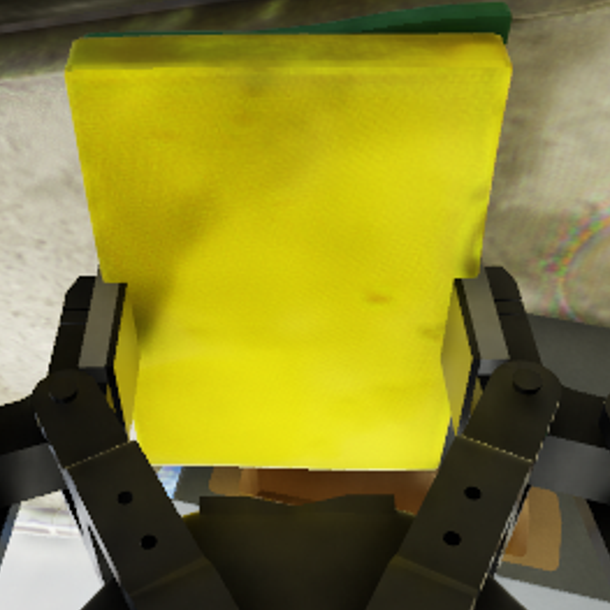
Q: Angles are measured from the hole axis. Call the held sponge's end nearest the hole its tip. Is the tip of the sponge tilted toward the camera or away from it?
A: toward
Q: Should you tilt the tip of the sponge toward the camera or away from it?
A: away
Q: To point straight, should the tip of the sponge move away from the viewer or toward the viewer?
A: away
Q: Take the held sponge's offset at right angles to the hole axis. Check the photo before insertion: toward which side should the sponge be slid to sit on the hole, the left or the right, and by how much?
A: The right, 26 mm
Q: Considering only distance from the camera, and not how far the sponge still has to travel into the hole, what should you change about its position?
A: Move it closer to the camera
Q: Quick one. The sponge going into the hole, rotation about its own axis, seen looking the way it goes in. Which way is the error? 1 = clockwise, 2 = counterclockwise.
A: 2
